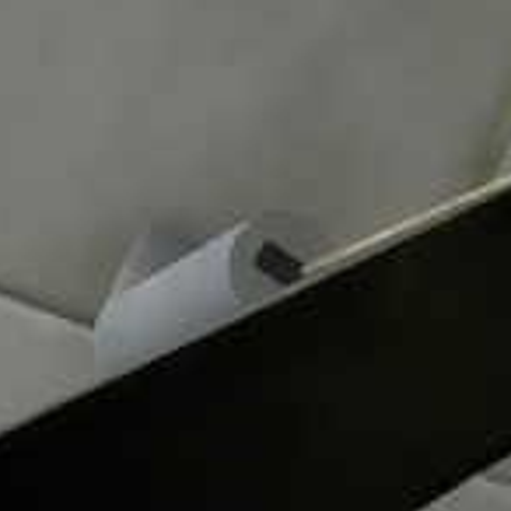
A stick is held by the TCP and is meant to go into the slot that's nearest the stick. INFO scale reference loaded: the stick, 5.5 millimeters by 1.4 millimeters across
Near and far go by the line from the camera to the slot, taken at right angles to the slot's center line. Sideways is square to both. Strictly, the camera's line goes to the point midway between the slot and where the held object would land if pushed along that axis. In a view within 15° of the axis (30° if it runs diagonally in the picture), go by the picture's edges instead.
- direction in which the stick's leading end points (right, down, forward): [-0.62, 0.30, 0.72]
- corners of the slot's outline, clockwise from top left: (266, 238), (319, 274), (304, 300), (251, 264)
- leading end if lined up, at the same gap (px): (296, 263)
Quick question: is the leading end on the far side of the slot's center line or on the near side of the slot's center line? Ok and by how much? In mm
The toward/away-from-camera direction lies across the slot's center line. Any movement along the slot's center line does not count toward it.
2.2 mm to the far side
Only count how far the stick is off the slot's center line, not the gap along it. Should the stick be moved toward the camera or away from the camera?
toward the camera
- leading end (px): (322, 278)
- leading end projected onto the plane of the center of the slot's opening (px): (311, 283)
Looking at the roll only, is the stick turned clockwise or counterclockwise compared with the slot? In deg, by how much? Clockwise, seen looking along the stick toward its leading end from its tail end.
14.0° counterclockwise
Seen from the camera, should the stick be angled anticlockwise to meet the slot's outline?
No
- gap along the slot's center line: 3.3 mm
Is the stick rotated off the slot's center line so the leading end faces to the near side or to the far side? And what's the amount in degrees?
Hard to tell from this view: probably between 25.0° to the near side and 16.0° to the far side. I'd look again from closer, or from another side.
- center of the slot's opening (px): (285, 269)
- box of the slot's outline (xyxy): [251, 238, 319, 300]
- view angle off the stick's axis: 30.3°
